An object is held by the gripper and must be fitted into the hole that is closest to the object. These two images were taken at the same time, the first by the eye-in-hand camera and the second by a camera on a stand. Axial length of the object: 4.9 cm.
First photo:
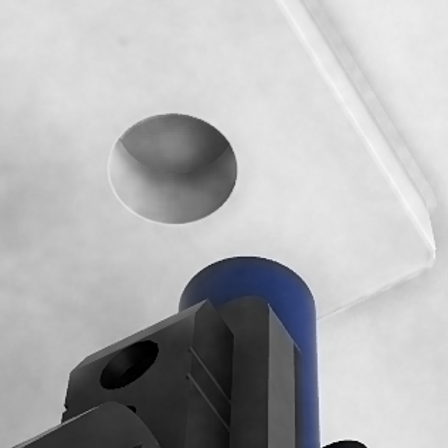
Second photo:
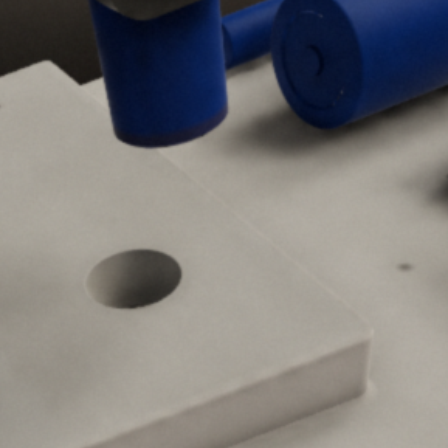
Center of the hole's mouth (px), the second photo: [132, 277]
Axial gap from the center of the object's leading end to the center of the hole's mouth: 30.1 mm
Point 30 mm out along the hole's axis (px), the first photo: [166, 299]
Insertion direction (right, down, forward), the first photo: [-0.04, -0.52, 0.85]
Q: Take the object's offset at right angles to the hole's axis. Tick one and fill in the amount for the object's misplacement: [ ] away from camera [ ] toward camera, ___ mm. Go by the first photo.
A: Away from camera, 1.4 mm
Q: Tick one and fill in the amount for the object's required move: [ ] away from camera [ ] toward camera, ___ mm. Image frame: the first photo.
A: Toward camera, 1.4 mm
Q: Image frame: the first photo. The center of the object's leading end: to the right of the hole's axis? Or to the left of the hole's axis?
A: Right
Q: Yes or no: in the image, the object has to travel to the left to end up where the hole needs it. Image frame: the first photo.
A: Yes
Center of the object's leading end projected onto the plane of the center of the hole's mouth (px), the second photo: [186, 280]
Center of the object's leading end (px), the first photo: [247, 311]
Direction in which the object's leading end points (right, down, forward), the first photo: [-0.01, -0.52, 0.85]
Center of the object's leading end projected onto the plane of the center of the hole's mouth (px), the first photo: [244, 180]
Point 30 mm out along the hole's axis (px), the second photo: [106, 125]
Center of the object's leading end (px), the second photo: [169, 121]
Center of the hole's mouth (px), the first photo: [172, 170]
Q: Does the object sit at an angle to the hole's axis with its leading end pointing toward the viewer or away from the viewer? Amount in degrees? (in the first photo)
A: 0°
